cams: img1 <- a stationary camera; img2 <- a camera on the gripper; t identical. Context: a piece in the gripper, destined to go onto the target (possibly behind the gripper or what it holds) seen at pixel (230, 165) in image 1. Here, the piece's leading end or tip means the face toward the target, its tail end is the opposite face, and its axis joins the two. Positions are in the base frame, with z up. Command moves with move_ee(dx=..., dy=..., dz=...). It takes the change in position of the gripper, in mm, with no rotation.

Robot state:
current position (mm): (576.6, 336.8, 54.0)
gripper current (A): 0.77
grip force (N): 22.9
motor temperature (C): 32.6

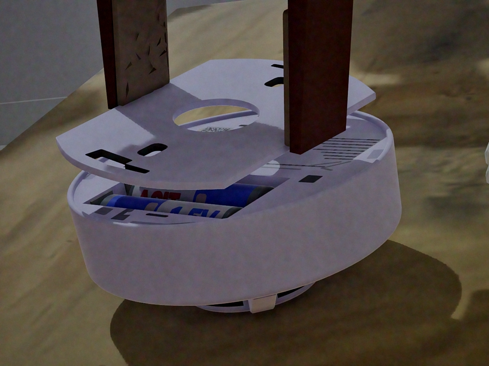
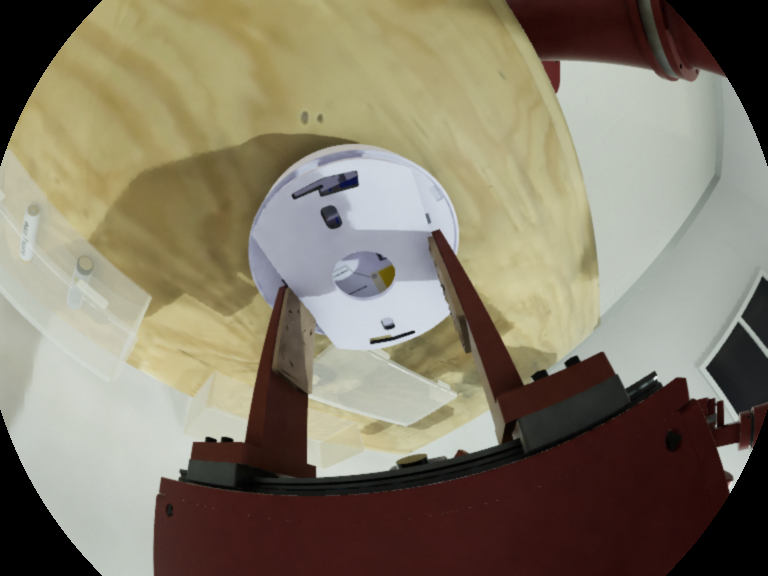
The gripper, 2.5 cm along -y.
move_ee(dx=0.0, dy=-25.0, dz=0.0)

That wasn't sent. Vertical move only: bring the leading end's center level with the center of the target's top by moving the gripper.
move_ee(dx=0.0, dy=0.0, dz=-13.9)
